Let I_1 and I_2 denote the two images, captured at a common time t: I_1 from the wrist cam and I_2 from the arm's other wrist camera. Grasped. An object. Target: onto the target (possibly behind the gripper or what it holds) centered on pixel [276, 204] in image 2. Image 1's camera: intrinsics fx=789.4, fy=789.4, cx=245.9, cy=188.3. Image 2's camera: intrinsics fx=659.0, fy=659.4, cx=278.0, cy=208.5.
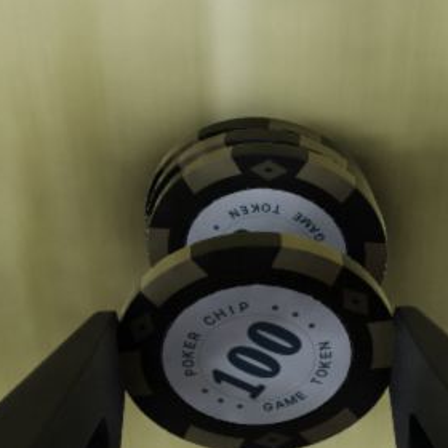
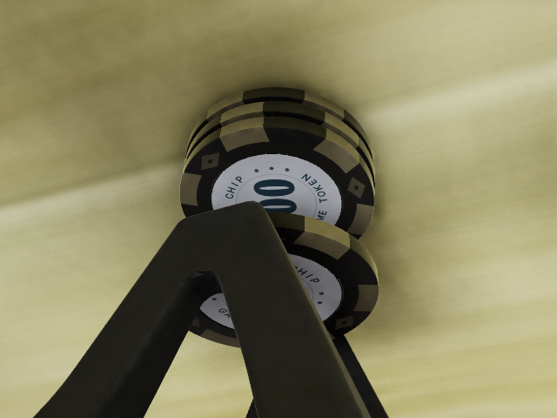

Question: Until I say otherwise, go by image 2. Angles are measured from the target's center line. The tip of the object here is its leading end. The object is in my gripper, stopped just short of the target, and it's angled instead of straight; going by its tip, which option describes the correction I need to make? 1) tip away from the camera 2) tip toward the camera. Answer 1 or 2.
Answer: 1
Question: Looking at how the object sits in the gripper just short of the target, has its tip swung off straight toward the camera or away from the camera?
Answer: Its tip has swung 5° toward the camera.
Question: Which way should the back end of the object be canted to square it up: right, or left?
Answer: It should be canted left.
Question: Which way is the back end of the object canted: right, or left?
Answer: It's canted right.
